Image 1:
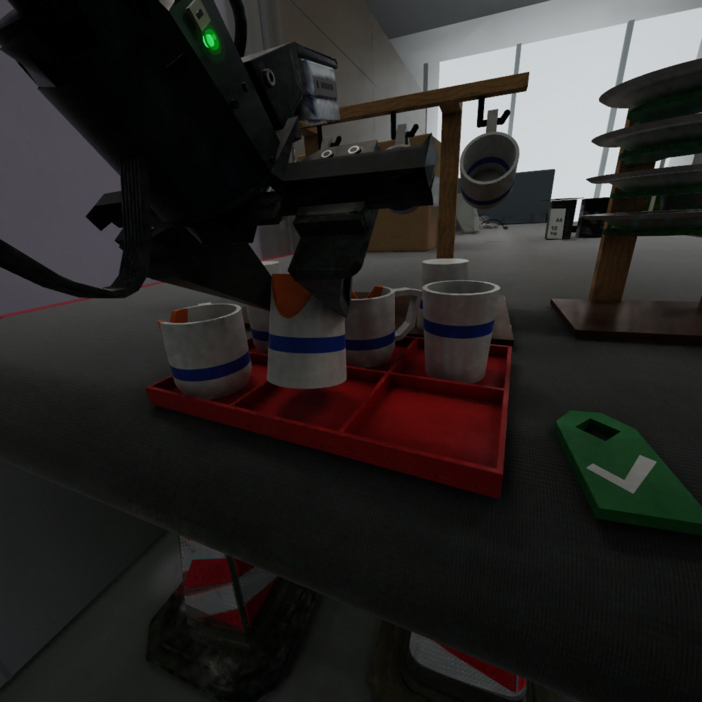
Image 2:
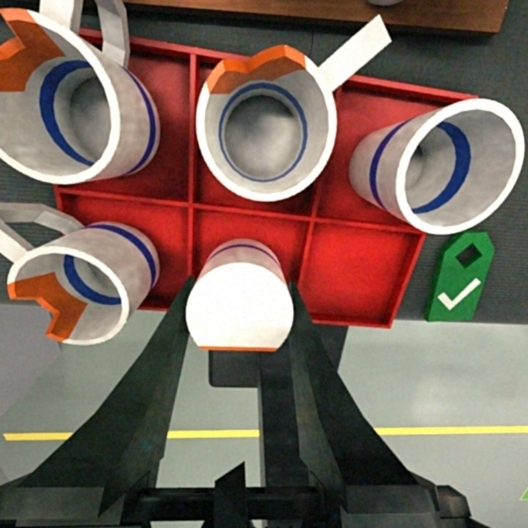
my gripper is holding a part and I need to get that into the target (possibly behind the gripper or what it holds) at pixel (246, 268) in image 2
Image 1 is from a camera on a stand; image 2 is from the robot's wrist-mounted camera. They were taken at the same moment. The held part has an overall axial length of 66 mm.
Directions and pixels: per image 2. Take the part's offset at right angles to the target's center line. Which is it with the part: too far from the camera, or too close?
Too far from the camera, 3.0 mm.

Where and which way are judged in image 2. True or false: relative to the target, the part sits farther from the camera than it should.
True

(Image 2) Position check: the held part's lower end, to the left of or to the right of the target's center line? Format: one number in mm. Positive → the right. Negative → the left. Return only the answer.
-2.5

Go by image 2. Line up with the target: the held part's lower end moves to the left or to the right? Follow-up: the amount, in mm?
2.5 mm right

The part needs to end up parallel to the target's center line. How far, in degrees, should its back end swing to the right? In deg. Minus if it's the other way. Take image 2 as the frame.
0

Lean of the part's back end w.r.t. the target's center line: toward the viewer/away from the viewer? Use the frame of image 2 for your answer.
Toward
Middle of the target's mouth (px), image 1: [314, 388]
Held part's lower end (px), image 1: [307, 377]
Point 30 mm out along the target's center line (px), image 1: [309, 346]
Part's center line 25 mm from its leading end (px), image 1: [307, 340]
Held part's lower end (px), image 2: [242, 277]
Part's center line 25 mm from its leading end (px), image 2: [242, 288]
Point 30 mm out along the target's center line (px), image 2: [246, 289]
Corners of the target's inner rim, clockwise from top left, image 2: [192, 207], [310, 221], [291, 318], [190, 310]
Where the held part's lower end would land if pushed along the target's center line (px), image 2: [243, 272]
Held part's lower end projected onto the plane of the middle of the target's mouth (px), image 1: [308, 389]
